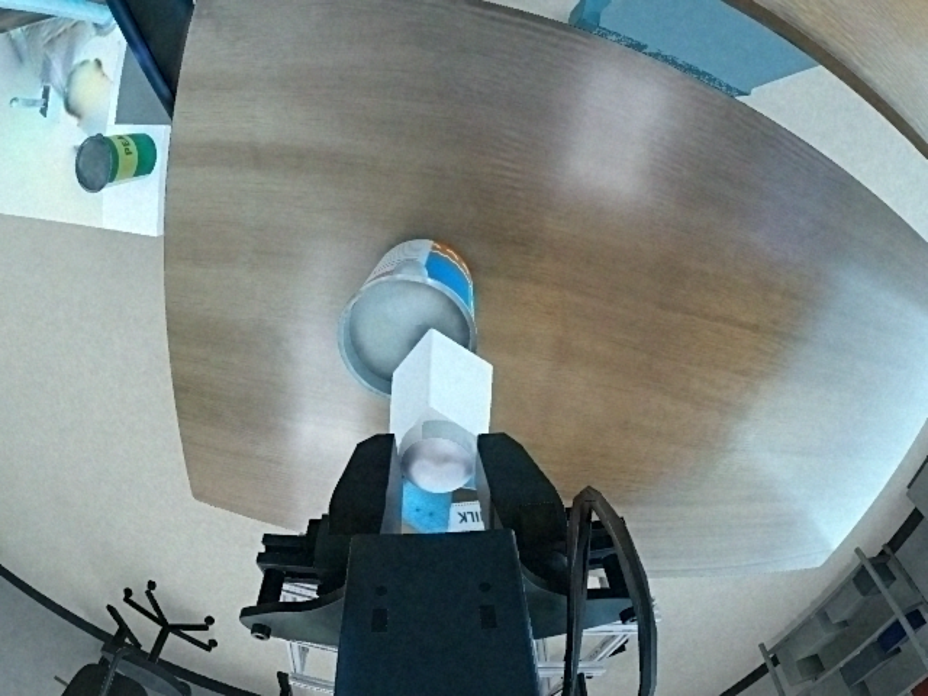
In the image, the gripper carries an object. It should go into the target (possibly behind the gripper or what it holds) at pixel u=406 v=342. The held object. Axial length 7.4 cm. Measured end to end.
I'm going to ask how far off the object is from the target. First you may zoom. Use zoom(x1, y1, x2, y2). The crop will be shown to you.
zoom(270, 190, 600, 520)
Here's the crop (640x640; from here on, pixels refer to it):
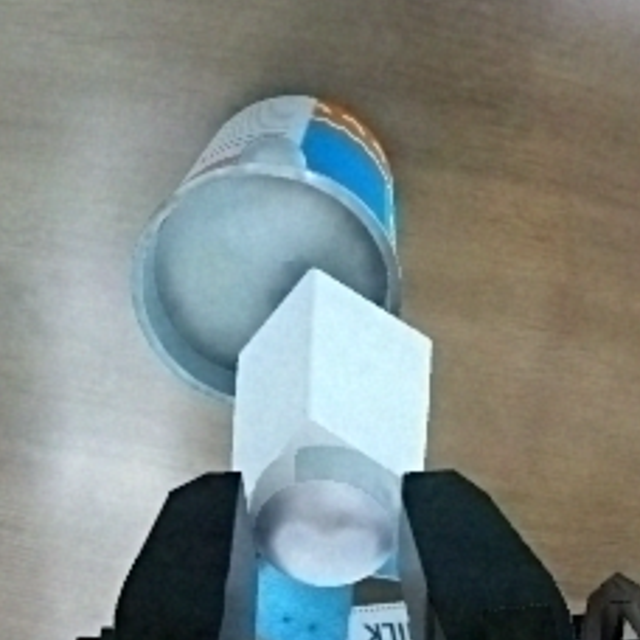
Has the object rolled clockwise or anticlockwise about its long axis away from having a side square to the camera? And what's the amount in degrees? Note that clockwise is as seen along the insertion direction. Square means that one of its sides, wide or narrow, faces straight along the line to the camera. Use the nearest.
clockwise, 30 degrees
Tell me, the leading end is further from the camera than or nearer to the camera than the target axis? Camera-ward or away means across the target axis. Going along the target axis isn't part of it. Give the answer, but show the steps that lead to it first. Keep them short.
Leading end at (336, 350), target at (264, 295)
Gap along the axis ≈ 1.5 mm
Pushed straight in, it lands at (336, 347)
Its miss has a component of 37.8 px further from the camera
Scale that way ≈ 3.64 px/mm
Offset = 37.8 / 3.64 = 10.4 mm
Final answer: further
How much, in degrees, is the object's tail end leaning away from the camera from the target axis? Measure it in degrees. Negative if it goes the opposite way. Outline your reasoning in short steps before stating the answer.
If it were straight, the object would be seen about 29° from end-on
It's seen about 28° from end-on
Its tail end leans 29 - 28 = 1° nearer to the camera, so its leading end points further from the camera
Final answer: -1
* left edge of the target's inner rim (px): (142, 272)
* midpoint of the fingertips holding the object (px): (324, 508)
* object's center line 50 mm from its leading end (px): (324, 469)
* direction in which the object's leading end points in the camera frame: [0.00, -0.42, 0.91]
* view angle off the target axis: 26 degrees
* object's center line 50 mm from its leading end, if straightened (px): (324, 472)
